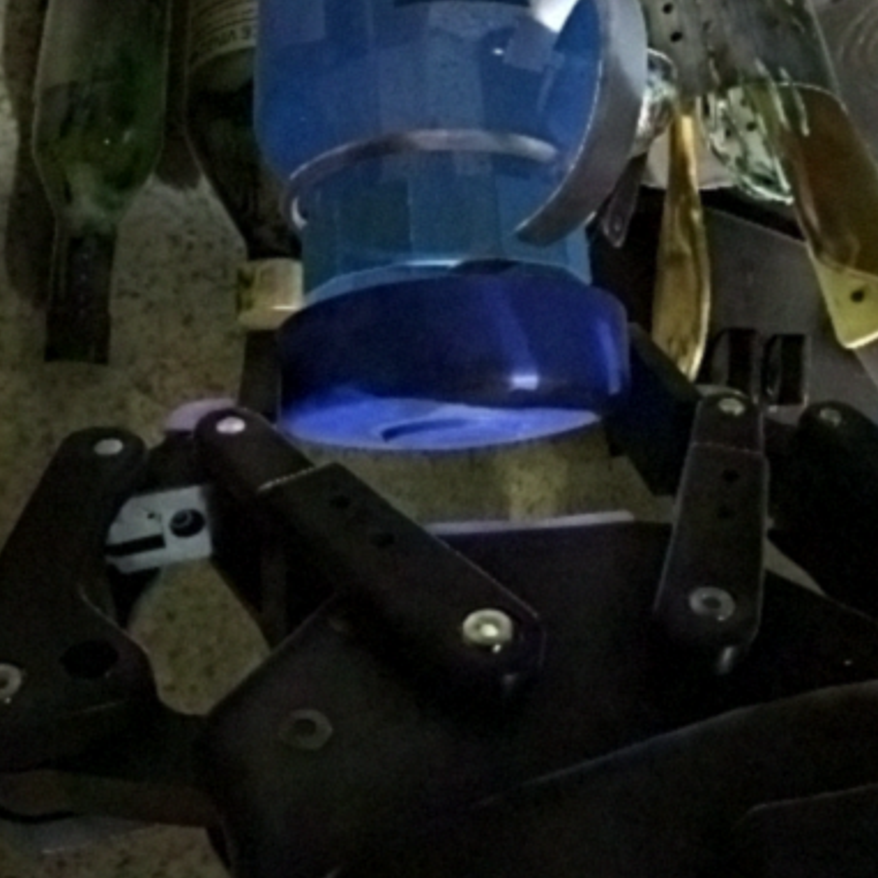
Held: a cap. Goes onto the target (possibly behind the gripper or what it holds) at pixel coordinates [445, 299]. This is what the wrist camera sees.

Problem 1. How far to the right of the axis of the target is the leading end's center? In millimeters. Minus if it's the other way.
0.9
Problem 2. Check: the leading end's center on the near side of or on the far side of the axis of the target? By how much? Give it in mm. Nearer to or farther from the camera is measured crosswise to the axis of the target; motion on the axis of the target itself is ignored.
Hard to tell from this view: probably between 17.0 mm to the near side and 7.0 mm to the near side. A closer look or another angle would help.
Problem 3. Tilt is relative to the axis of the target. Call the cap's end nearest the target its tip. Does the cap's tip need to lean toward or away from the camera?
It needs to lean toward the camera.
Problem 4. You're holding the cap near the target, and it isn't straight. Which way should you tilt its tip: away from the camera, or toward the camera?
toward
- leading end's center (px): x=451, y=330
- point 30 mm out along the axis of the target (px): x=452, y=429
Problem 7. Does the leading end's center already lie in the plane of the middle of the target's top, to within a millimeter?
no
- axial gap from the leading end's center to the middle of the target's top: 10.4 mm
